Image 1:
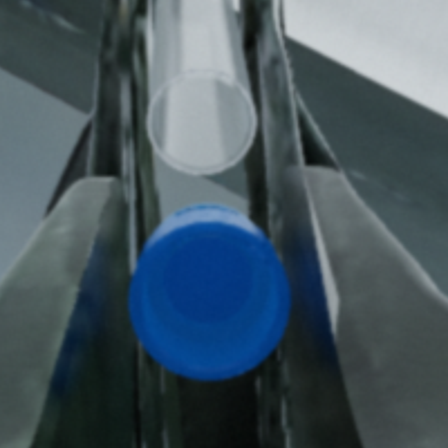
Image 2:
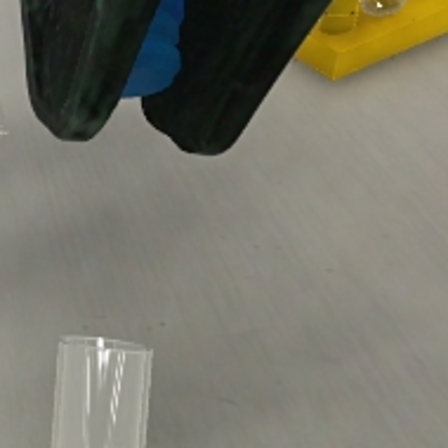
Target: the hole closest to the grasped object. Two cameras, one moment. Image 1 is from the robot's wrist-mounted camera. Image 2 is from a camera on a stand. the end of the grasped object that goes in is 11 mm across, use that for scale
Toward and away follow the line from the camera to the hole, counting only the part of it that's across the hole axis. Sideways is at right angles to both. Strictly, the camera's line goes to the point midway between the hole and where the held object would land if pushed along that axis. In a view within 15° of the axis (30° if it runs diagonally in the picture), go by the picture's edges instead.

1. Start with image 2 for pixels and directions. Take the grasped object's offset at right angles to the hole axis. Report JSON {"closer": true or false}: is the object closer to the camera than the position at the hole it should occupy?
{"closer": true}

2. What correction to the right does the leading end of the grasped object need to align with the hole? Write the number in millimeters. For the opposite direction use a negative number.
-1.3

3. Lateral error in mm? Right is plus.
1.3 mm

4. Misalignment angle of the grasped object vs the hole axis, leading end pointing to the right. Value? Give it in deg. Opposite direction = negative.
6

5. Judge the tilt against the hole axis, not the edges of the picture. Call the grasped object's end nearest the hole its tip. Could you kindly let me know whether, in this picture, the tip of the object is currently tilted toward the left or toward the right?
The tip is tilted toward the right.

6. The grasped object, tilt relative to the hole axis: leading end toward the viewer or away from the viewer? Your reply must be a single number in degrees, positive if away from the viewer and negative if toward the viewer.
-8
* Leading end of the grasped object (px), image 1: [207, 260]
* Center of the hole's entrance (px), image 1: [201, 122]
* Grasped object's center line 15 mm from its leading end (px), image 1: [209, 297]
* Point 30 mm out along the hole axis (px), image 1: [207, 212]
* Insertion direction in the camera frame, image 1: [-0.02, -0.26, 0.97]
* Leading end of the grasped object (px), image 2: [134, 83]
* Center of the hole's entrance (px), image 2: [104, 343]
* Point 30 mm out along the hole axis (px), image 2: [120, 126]
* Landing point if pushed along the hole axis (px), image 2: [115, 346]
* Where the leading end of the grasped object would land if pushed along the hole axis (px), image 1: [200, 146]
